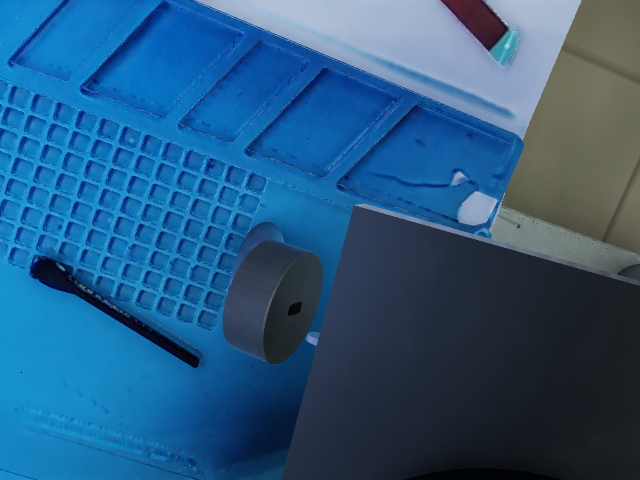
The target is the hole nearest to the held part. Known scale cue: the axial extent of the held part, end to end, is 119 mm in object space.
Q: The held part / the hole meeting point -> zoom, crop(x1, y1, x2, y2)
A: crop(250, 280, 350, 380)
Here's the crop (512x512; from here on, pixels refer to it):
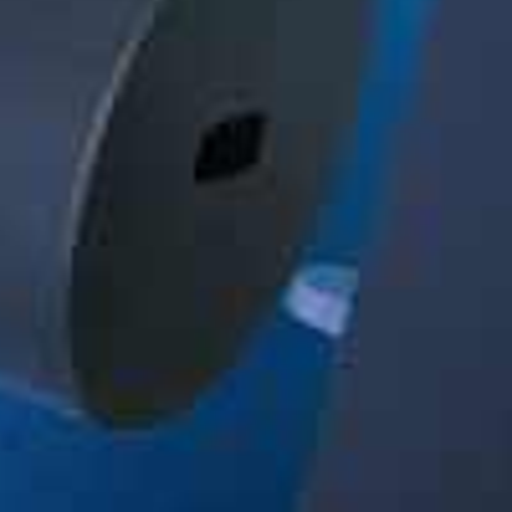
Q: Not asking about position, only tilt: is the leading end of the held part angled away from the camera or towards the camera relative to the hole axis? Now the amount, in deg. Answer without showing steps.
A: towards, 1°
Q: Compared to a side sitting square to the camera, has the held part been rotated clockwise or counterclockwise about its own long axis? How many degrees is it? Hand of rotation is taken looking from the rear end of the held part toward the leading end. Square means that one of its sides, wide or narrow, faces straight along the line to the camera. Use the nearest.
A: counterclockwise, 18°
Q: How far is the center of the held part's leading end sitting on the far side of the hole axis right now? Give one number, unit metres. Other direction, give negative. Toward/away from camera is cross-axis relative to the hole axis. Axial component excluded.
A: -0.0080
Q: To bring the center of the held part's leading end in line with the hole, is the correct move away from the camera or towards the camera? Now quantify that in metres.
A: away, 0.0080 m
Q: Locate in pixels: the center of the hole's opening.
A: x=230, y=147
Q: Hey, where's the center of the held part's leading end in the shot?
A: x=300, y=284
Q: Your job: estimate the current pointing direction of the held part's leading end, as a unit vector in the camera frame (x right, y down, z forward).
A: [-0.89, -0.28, 0.37]
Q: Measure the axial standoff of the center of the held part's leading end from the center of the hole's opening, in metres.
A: 0.0106 m
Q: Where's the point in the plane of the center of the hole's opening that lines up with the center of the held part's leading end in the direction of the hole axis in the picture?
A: x=145, y=222
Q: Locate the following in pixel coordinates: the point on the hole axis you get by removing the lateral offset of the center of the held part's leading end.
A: x=381, y=205
